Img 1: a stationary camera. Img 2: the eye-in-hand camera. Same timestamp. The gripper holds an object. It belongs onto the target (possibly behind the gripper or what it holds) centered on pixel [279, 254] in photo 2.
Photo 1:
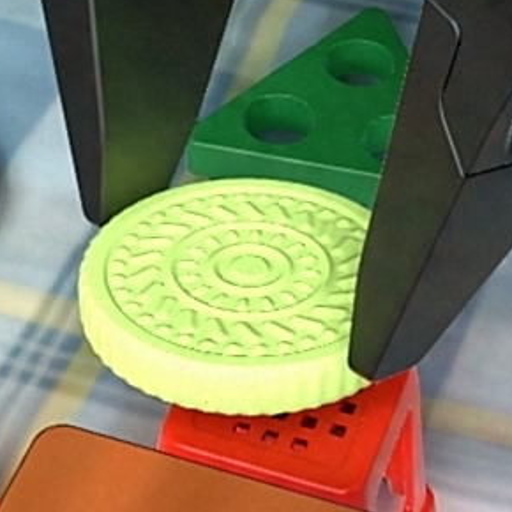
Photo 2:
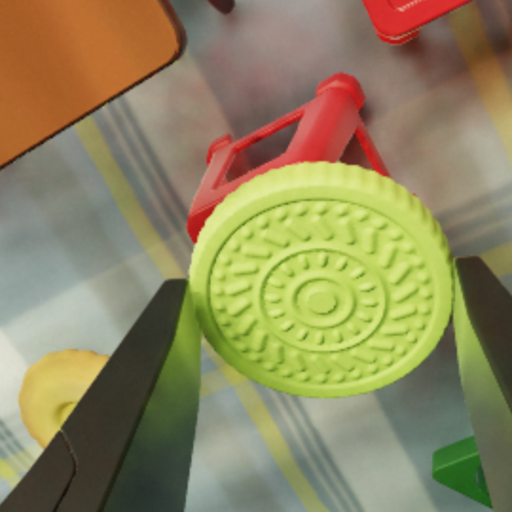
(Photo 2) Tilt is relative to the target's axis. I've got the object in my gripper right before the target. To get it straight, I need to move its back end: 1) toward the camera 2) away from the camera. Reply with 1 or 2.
1
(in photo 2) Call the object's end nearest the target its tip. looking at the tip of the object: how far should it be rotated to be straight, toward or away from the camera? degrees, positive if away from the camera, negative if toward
+5°
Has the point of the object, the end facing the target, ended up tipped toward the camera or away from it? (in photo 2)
Toward the camera
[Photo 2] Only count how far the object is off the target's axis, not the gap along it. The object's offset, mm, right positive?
8.5 mm
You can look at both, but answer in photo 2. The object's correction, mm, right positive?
-8.5 mm
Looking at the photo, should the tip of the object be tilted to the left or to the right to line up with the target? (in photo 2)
To the right.
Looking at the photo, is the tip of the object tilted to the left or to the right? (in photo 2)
To the left.
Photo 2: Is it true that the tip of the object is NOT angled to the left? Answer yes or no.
no
